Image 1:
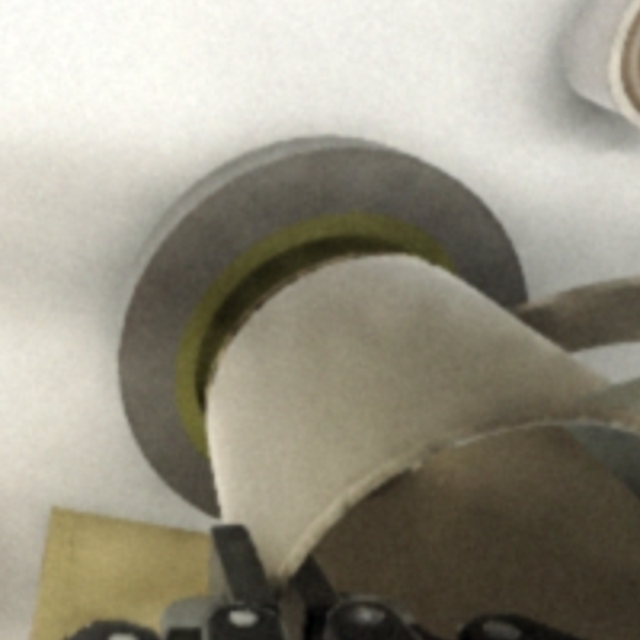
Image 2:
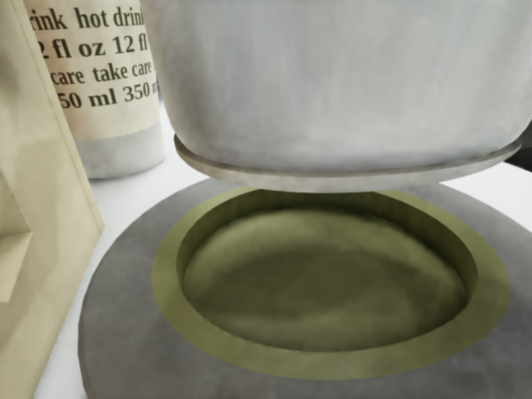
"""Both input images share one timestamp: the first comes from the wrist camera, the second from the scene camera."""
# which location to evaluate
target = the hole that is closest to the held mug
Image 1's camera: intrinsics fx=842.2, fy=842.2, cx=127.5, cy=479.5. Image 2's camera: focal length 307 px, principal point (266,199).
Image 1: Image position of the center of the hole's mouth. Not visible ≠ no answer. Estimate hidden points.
(322,365)
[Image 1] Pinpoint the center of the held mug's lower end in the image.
(343,391)
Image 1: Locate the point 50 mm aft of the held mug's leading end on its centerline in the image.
(398,479)
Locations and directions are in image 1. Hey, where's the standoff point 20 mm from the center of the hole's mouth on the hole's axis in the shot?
(338,389)
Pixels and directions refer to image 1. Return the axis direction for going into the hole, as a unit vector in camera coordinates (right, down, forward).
[-0.03, -0.49, 0.87]
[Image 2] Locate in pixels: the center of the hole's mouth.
(317,242)
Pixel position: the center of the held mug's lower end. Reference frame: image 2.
(333,127)
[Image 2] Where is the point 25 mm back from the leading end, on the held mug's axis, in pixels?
(338,19)
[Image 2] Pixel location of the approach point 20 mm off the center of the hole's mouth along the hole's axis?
(320,185)
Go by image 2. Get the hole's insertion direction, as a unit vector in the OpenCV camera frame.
[0.05, 0.87, 0.50]
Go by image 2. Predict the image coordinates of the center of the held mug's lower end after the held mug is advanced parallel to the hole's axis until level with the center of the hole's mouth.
(326,232)
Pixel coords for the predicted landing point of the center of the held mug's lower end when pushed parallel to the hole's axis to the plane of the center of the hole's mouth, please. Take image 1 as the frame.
(315,349)
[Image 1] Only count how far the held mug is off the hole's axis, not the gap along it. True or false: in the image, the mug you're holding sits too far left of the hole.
True
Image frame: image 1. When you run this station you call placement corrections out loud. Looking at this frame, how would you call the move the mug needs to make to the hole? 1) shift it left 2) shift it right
2
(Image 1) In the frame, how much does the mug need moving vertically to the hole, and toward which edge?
5.5 mm, toward the bottom edge
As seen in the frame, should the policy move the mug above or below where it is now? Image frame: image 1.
Below
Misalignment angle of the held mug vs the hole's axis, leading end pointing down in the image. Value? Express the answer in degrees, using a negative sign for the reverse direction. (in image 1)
-1
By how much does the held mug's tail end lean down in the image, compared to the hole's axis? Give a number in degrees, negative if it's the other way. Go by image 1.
1
